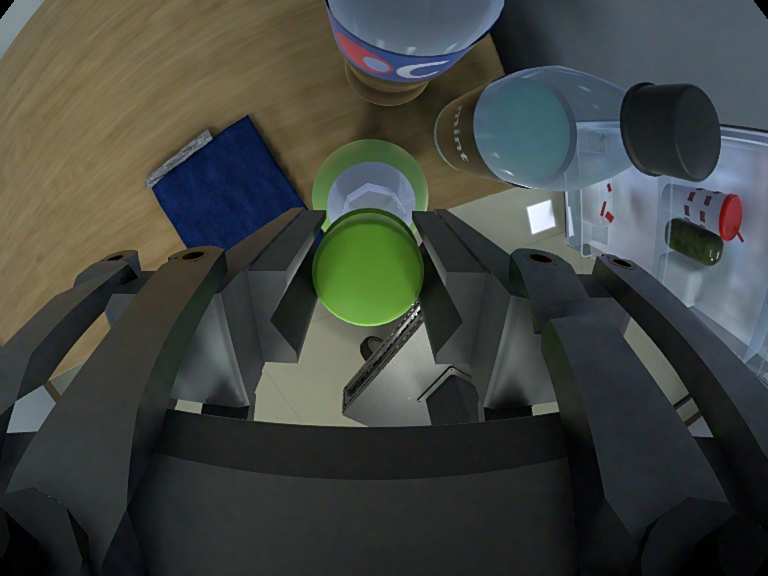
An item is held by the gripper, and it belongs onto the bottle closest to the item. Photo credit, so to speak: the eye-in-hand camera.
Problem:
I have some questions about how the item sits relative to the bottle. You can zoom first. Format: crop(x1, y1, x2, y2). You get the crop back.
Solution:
crop(270, 170, 470, 370)
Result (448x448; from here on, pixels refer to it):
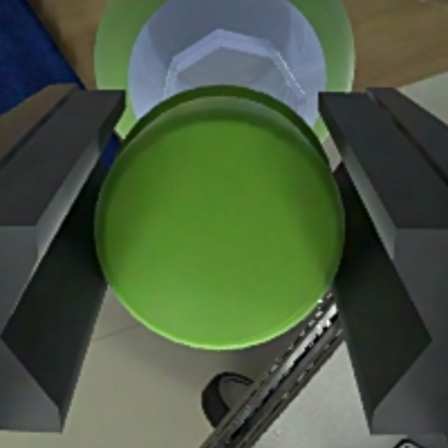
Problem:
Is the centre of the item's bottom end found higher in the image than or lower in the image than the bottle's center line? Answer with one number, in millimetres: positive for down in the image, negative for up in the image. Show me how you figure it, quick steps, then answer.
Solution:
Leading end at (221, 197), bottle at (232, 113)
Gap along the axis ≈ 24.5 mm
Pushed straight on, it lands at (219, 153)
Its miss has a component of 39.5 px down in the image
Scale that way ≈ 5.47 px/mm
Offset = 39.5 / 5.47 = 7.2 mm
So: 7.2
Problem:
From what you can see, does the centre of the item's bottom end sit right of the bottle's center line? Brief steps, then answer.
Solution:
Leading end at (221, 197), bottle at (232, 113)
Gap along the axis ≈ 24.5 mm
Pushed straight on, it lands at (219, 153)
Its miss has a component of 13.2 px left
Scale that way ≈ 5.65 px/mm
Offset = 13.2 / 5.65 = 2.3 mm
So: no
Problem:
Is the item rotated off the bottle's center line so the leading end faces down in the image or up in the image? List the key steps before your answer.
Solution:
Leading end at (221, 197)
20 mm back along its center line: (219, 231)
If it were straight, that would be at (223, 249)
The difference has a component of 18.2 px up in the image
At about 7.72 px/mm, that's 18.2 / 7.72 = 2.4 mm
Its rear end leans asin(2.4 / 20) = 7° that way, so its leading end points down in the image
So: down
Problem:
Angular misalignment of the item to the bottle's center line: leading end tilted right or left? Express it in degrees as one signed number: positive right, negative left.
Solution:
1
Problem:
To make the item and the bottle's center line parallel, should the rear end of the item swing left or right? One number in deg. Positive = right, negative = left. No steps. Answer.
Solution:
1
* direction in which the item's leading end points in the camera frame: [-0.03, -0.29, 0.96]
